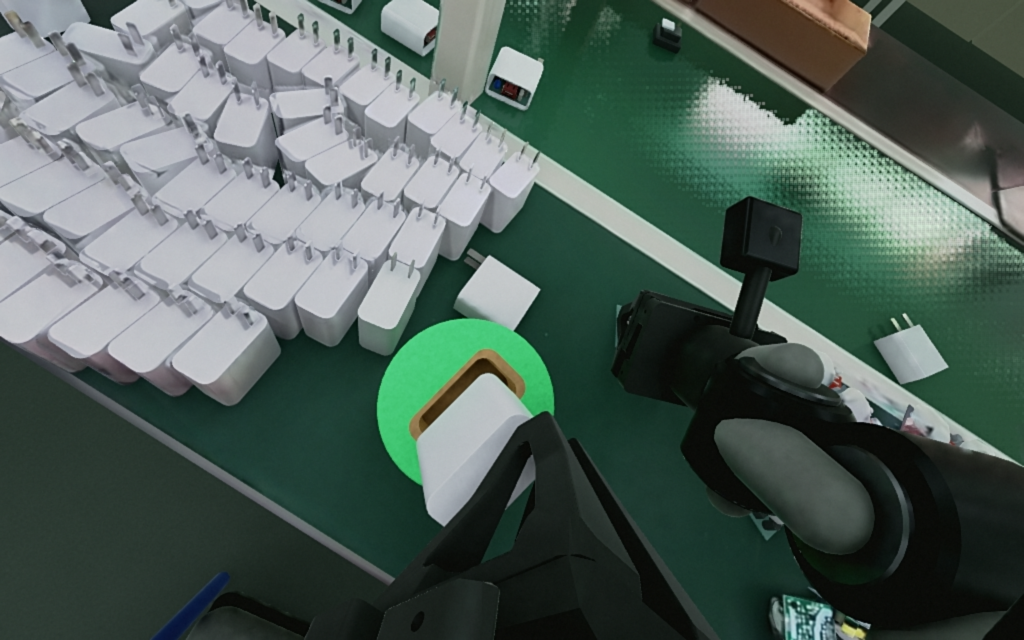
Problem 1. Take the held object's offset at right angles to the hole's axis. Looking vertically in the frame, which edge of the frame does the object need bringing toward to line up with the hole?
The top edge
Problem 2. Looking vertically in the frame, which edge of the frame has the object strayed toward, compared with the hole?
The bottom edge
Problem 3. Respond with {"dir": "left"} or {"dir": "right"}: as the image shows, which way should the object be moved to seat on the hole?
{"dir": "right"}
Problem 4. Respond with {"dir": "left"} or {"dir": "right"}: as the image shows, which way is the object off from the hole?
{"dir": "left"}
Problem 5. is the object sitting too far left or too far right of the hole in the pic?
too far left
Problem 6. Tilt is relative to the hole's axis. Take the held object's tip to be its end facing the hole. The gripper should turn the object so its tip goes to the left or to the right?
So the tip goes to the right.
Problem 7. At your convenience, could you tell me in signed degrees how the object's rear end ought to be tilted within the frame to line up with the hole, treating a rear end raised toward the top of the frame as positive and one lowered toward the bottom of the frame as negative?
+12.3°
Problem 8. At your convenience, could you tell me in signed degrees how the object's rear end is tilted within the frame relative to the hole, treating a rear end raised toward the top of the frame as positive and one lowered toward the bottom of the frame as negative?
-12.3°
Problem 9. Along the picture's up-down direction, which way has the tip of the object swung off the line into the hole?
Upward
